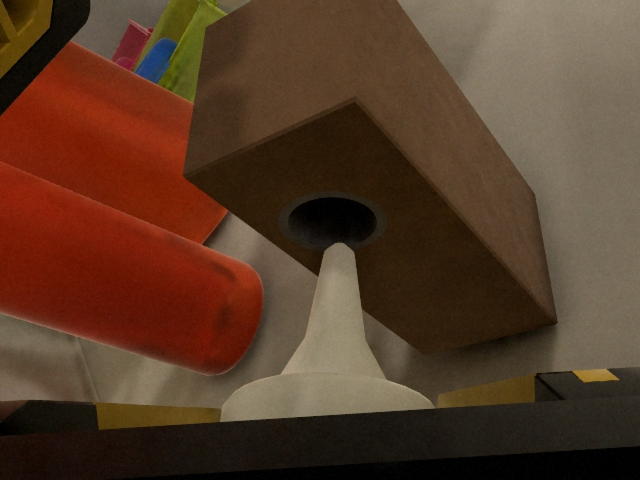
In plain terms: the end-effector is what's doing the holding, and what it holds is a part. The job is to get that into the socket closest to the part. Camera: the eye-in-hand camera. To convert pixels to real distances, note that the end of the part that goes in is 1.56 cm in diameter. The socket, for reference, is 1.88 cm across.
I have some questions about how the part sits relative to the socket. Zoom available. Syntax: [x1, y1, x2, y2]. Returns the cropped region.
[210, 130, 540, 460]
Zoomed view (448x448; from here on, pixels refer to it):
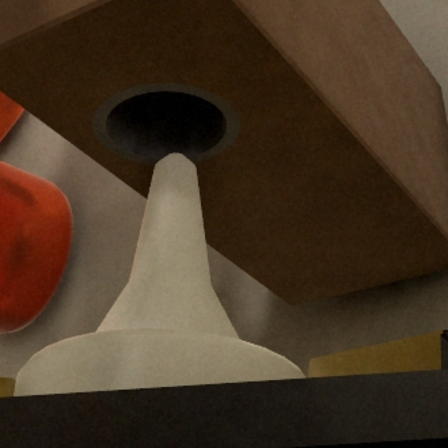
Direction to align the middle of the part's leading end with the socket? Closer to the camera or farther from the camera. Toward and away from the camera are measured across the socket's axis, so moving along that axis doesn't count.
Closer
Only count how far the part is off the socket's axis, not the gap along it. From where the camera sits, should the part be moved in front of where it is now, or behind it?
in front
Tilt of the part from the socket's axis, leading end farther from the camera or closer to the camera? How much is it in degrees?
Farther, 1 deg
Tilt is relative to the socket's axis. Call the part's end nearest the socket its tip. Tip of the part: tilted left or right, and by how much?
Right by 2°
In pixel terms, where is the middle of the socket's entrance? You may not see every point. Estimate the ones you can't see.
[166, 127]
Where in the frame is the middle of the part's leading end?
[175, 158]
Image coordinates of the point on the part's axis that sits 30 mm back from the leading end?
[168, 337]
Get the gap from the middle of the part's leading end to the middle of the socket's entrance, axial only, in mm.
3.5 mm
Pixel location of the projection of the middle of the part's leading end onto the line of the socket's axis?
[165, 145]
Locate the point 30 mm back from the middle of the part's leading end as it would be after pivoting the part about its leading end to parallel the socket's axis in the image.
[174, 338]
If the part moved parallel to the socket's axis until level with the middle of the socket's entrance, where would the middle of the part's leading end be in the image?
[175, 139]
